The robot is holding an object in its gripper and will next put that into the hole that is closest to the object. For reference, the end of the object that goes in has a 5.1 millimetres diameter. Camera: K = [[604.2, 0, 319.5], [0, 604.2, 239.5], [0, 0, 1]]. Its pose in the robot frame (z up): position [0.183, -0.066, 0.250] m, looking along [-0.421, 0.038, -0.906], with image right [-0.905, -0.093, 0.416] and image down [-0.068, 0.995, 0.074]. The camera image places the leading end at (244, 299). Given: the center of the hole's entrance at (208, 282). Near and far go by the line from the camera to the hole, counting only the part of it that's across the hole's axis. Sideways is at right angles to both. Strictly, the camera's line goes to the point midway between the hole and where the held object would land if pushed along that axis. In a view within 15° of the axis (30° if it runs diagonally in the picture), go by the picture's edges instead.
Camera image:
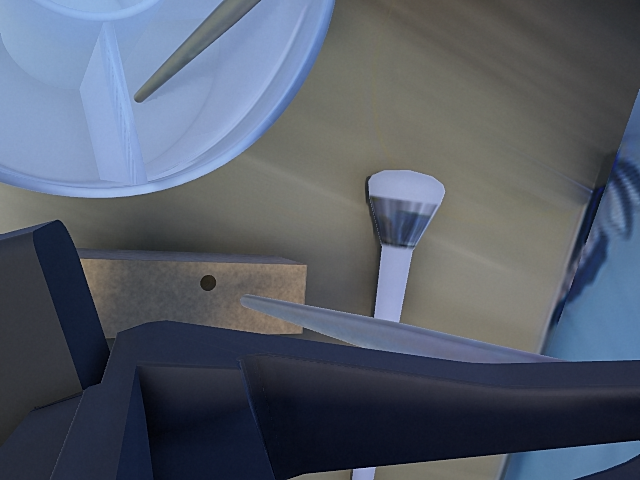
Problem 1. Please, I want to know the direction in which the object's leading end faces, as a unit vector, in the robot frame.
[0.13, 0.05, -0.99]
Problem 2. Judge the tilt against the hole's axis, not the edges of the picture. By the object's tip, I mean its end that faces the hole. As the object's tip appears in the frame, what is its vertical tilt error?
Tip tilted down
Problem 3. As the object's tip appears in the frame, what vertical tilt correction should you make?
Tip tilted up
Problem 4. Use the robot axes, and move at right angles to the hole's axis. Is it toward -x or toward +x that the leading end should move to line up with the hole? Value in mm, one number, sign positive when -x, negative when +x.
-3
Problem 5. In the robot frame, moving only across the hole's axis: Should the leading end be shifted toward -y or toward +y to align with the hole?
-y
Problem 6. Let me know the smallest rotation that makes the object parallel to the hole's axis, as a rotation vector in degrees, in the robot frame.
[-3, 8, 0]
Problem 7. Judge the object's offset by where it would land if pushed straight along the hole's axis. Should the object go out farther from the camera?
No
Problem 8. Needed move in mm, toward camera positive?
3 mm
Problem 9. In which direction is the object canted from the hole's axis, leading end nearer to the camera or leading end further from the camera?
nearer
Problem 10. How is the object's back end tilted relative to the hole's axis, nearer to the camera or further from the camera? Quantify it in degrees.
further, 6 degrees
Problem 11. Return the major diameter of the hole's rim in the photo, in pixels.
17 px
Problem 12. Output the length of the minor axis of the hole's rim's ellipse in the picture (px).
16 px
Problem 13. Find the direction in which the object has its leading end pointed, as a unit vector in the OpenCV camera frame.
[-0.54, -0.03, 0.84]
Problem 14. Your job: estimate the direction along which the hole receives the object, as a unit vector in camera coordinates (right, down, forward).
[-0.42, -0.07, 0.91]
